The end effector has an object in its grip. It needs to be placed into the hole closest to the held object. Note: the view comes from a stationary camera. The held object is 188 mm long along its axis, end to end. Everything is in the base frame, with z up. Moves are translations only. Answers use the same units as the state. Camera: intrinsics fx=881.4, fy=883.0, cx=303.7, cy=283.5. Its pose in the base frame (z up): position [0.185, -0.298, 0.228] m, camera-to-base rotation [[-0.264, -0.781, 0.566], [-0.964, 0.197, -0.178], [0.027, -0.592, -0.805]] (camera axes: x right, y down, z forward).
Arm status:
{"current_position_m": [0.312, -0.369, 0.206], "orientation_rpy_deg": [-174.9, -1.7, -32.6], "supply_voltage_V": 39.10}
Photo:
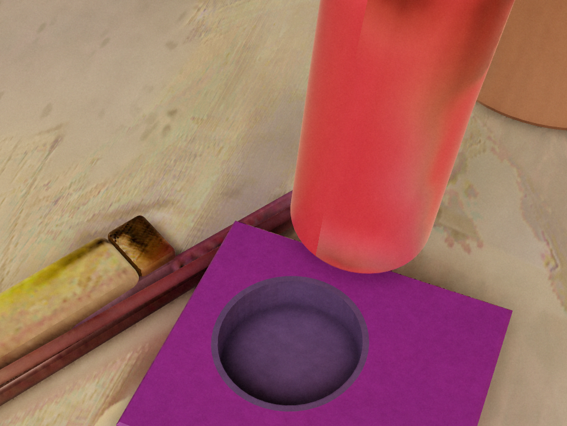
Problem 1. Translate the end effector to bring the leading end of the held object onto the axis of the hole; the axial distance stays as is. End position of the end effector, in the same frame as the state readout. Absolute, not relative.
[0.295, -0.346, 0.206]
